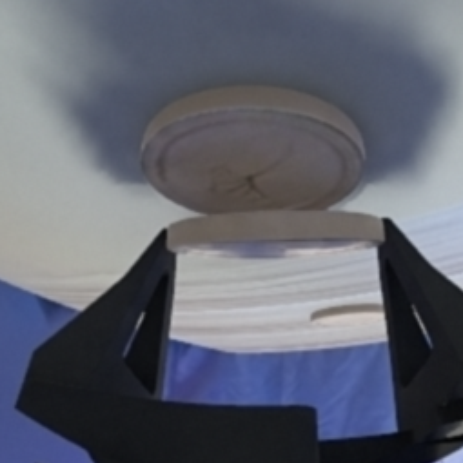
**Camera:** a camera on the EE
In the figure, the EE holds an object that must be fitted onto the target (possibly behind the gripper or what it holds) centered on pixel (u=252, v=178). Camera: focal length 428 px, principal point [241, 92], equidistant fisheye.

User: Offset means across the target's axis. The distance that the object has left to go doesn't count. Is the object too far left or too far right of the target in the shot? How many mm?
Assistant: Right, 8.5 mm
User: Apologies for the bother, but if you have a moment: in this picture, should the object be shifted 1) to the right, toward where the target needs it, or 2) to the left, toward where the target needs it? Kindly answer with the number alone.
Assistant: 2
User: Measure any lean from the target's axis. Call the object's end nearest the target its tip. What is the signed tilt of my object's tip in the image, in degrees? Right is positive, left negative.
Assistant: -2.0°
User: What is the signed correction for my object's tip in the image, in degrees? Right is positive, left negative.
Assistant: 2.0°
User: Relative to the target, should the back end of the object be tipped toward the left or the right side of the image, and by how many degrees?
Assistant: Toward the left side, 2.0 degrees
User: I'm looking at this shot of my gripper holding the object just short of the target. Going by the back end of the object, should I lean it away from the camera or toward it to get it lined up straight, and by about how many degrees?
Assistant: Toward the camera, 14.8°
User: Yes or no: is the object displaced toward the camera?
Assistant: No
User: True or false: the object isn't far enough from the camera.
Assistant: False
